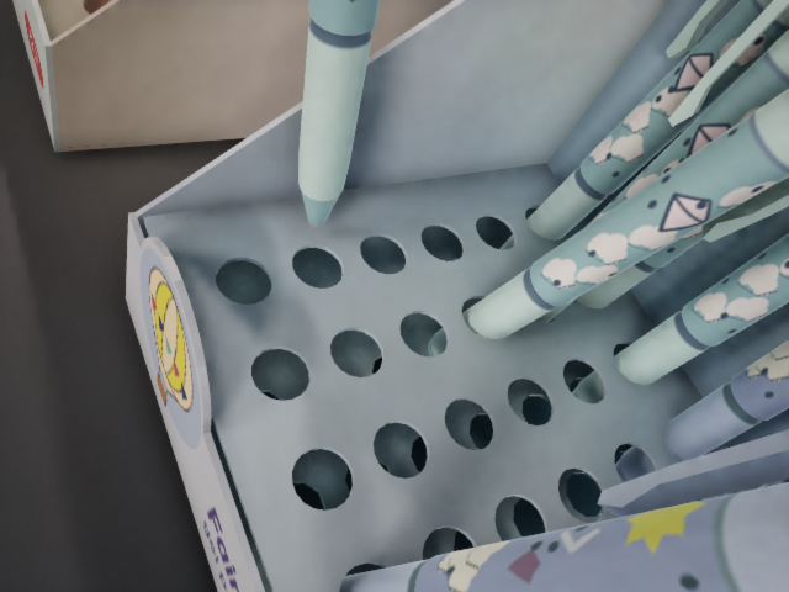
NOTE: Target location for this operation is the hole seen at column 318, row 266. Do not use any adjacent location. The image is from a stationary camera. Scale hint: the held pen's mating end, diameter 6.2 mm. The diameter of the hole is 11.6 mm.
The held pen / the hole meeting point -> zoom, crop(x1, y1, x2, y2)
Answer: crop(220, 100, 420, 300)
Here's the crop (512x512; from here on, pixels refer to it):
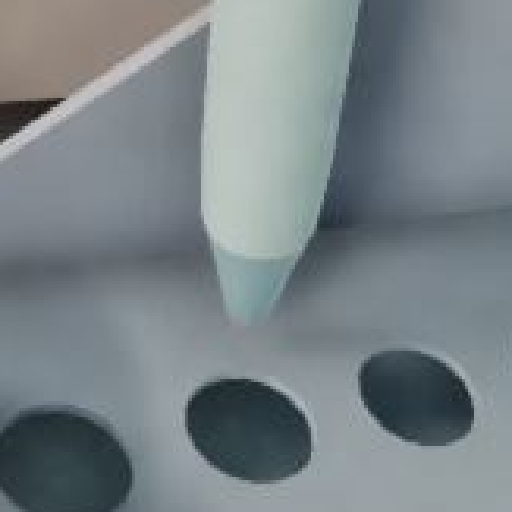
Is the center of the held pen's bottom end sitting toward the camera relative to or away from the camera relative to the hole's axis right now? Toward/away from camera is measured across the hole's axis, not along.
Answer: Away
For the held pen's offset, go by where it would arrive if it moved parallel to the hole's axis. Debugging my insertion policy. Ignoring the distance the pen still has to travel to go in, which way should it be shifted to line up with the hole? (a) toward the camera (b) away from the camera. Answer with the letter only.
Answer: a
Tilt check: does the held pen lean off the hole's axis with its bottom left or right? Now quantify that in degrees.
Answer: Right, 9°
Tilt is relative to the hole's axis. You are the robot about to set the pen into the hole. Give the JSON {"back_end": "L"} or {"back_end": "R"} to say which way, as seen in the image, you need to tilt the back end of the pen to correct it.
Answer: {"back_end": "R"}
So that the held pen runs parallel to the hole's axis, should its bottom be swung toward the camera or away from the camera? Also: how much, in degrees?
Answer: Toward, 2°
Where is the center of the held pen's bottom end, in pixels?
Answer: x=245, y=325
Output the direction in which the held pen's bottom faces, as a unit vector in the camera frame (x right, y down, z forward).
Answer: [-0.18, 0.56, 0.81]
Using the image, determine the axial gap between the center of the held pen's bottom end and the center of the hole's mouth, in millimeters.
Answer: 3.5 mm
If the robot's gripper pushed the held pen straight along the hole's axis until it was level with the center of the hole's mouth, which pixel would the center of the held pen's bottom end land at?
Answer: x=236, y=349
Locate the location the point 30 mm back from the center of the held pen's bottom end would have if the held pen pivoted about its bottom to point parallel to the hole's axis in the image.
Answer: x=341, y=72
